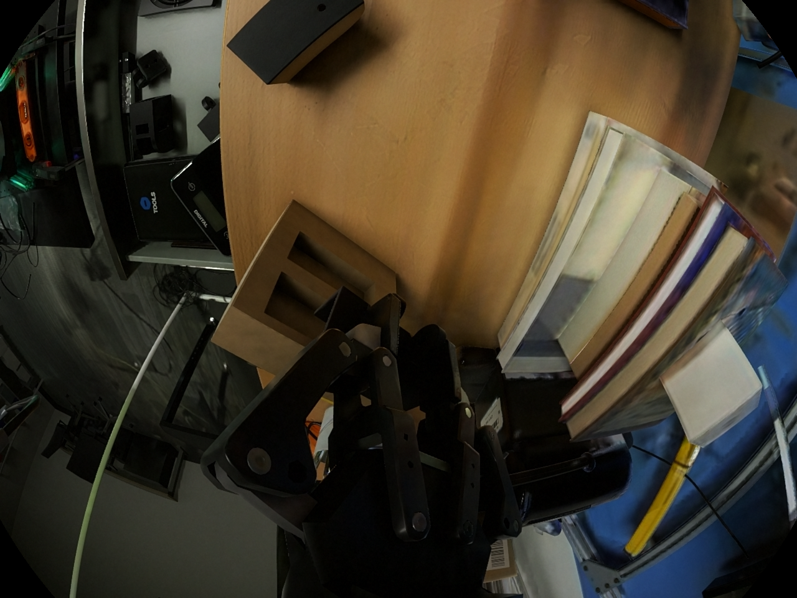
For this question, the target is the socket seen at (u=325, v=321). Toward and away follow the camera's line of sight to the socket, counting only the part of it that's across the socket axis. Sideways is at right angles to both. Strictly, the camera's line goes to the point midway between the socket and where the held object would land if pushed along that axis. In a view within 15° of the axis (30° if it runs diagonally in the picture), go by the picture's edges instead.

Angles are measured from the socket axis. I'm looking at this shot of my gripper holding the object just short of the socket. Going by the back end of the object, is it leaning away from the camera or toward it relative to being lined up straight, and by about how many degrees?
Toward the camera, 7°

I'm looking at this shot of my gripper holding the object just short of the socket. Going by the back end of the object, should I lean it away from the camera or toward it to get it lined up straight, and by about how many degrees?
Away from the camera, 7°

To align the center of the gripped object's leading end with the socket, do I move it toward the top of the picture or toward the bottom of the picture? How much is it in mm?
up, 33.6 mm

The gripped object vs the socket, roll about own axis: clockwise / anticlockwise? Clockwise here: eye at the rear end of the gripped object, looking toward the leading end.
clockwise

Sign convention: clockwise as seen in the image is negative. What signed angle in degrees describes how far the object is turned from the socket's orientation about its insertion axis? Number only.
-5

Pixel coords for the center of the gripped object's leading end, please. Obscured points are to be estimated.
(357, 365)

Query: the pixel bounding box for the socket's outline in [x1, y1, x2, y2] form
[263, 270, 373, 371]

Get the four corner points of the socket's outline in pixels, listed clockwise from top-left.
(281, 270), (373, 328), (372, 371), (263, 312)

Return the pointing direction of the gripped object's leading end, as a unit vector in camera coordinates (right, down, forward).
[-0.67, 0.49, 0.56]

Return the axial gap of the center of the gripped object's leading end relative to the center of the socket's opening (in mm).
4.5 mm

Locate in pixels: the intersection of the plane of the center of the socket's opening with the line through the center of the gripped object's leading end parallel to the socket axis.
(352, 368)
